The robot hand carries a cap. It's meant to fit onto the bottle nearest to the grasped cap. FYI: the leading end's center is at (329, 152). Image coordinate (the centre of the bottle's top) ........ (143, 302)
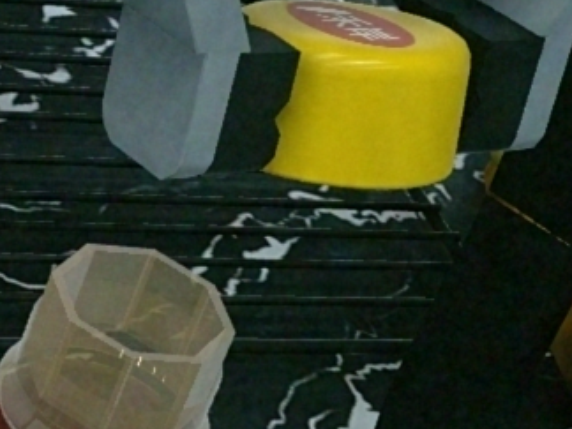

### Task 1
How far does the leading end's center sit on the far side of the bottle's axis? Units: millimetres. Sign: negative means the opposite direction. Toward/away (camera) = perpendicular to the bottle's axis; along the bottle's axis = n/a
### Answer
6.5

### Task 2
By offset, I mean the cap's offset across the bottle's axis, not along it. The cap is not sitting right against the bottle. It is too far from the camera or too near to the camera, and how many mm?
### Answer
Too far from the camera, by 6.5 mm.

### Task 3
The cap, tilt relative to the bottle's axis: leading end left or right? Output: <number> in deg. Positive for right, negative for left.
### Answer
14

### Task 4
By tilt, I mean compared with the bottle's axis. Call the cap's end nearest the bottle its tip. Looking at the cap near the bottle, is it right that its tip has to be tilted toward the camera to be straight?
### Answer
No

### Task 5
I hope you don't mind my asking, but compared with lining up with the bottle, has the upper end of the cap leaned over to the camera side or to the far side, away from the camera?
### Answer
Far side

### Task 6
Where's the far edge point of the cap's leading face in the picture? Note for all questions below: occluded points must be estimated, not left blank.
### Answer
(346, 124)

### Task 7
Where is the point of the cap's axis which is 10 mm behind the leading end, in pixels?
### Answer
(341, 77)

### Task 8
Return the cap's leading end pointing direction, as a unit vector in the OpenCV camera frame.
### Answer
[-0.09, 0.94, 0.34]

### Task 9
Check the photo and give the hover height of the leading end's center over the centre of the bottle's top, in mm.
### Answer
28.1

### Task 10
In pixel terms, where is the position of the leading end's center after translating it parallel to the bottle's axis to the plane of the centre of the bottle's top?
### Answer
(257, 319)
